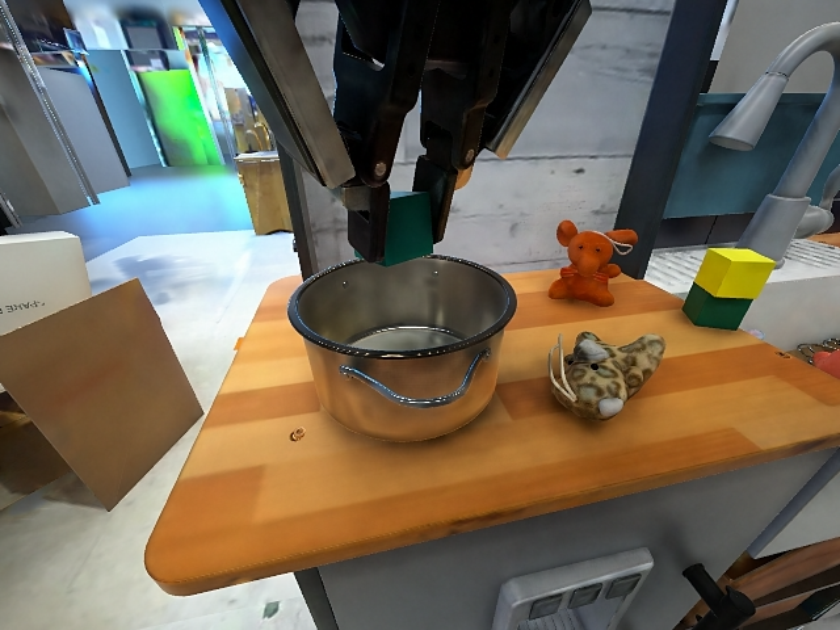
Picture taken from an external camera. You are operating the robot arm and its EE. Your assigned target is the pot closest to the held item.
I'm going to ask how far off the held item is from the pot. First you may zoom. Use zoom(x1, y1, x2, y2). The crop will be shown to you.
zoom(40, 120, 530, 610)
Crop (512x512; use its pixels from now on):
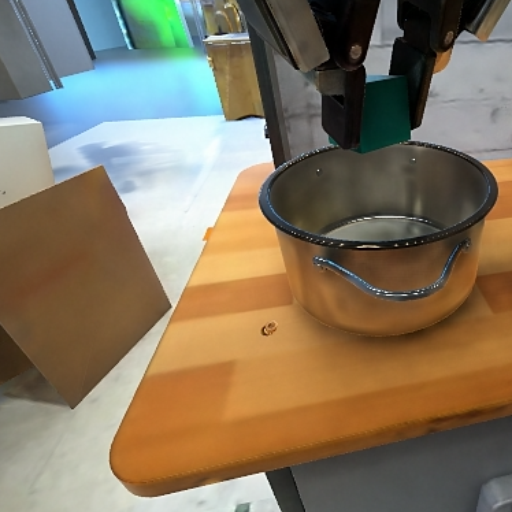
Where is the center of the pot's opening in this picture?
(379, 177)
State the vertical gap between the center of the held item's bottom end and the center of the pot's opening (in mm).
26.2
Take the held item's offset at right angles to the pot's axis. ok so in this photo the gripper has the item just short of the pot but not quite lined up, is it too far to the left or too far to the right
too far to the left
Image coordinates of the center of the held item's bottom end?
(369, 141)
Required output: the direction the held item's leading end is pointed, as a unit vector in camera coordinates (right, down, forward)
[0.09, 0.90, 0.43]
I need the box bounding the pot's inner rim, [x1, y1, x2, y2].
[268, 141, 488, 240]
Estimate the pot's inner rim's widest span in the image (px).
220
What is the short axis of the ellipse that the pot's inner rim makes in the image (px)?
98
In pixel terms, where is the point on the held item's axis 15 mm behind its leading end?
(365, 110)
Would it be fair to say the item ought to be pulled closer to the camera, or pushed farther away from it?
pushed
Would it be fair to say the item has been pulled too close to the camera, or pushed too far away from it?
pulled
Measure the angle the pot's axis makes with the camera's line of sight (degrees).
64.6
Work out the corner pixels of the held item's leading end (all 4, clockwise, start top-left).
(328, 143), (375, 131), (411, 139), (361, 154)
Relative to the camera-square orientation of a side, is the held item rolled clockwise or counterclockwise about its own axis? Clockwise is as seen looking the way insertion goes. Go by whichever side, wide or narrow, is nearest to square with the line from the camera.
Counterclockwise
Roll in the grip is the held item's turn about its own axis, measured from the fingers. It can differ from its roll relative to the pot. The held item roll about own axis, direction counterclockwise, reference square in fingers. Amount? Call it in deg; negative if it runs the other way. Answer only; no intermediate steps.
-0.4
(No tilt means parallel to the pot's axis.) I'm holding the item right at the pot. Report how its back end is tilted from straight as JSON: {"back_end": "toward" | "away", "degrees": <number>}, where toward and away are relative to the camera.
{"back_end": "away", "degrees": 4.5}
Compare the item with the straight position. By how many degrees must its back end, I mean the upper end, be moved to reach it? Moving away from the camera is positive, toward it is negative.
-4.5°
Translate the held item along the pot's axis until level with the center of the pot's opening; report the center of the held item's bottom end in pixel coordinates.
(372, 189)
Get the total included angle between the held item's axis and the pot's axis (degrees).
5.8
